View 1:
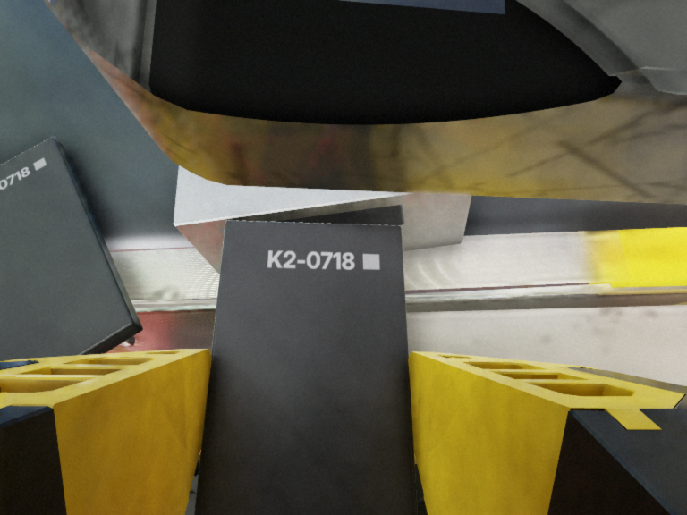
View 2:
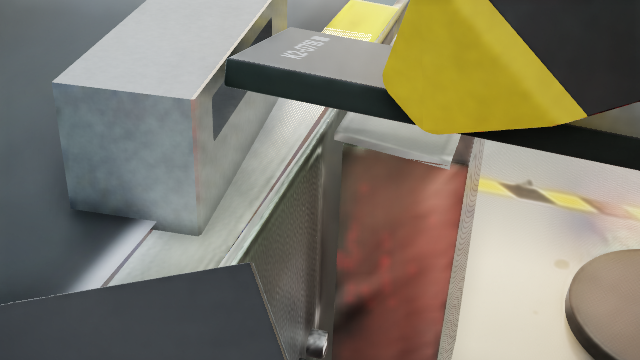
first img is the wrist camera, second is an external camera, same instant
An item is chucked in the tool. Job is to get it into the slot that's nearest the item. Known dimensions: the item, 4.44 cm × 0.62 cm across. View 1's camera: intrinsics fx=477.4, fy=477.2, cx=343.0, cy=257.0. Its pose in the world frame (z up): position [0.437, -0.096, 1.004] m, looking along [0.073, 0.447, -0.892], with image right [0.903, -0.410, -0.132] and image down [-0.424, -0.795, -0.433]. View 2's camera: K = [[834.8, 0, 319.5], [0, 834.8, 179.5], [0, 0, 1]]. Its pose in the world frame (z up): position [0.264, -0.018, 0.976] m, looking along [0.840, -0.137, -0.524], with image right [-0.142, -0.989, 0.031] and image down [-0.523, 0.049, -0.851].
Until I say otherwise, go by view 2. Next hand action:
Swing the item's back end 4° up in the image and 3° away from the camera, pivoting on its leading end. Roll it 12° counterclockwise, as seen from its back end. Move the item 4.9 mm down in the image. Then guide it straight in.

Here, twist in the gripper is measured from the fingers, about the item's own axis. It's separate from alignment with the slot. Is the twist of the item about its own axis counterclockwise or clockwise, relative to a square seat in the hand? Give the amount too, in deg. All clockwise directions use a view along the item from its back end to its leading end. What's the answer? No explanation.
counterclockwise, 1°
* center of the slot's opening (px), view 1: (313, 226)
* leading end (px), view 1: (314, 227)
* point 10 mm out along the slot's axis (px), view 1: (315, 260)
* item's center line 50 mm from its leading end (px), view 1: (309, 434)
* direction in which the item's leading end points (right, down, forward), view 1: [0.00, -0.92, 0.40]
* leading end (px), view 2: (259, 53)
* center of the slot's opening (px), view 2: (245, 73)
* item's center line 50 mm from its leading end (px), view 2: (475, 95)
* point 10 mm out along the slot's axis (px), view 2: (287, 78)
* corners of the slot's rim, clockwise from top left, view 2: (271, 15), (271, 54), (213, 142), (211, 97)
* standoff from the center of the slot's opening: 3.1 mm
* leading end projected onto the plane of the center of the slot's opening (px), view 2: (246, 52)
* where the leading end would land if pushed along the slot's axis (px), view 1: (313, 216)

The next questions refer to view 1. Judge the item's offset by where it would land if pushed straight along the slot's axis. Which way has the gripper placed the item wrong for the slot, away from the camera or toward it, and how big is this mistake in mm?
Toward the camera, 5.1 mm.
